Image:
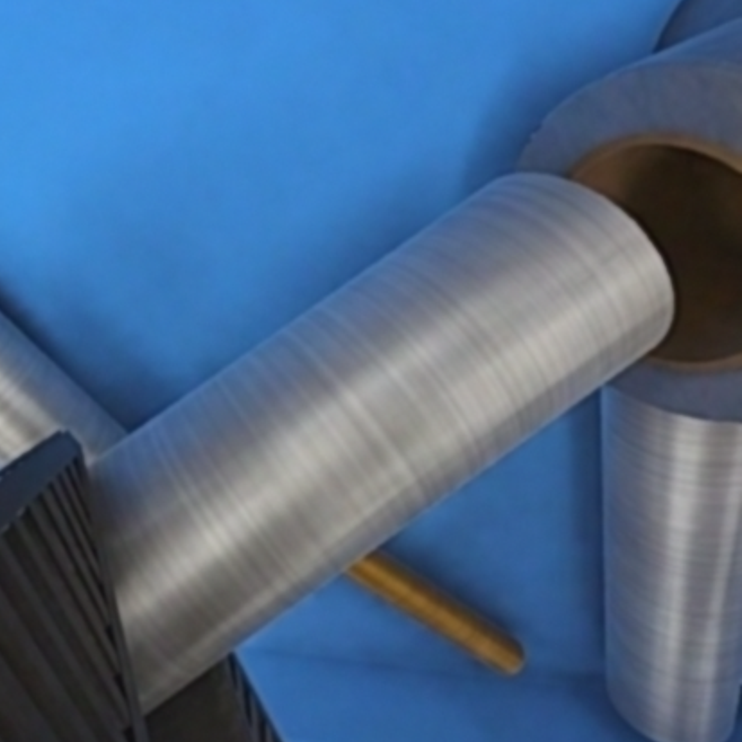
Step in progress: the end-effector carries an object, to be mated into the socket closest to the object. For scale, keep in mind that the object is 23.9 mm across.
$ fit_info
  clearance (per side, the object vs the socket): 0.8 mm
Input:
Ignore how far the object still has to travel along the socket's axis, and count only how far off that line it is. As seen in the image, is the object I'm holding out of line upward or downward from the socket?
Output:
upward
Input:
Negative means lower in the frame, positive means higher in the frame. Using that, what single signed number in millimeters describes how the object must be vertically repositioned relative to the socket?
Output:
-4 mm
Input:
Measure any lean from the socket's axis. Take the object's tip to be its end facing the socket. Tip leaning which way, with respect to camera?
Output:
Toward the camera.
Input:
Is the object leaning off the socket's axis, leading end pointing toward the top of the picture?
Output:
Yes
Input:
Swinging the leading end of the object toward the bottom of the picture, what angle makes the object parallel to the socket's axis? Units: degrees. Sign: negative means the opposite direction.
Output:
9.8
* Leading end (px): (563, 263)
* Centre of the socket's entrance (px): (651, 258)
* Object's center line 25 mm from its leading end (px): (381, 392)
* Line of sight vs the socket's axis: 44.2 degrees
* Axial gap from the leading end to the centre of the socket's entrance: 9 mm
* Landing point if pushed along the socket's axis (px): (631, 231)
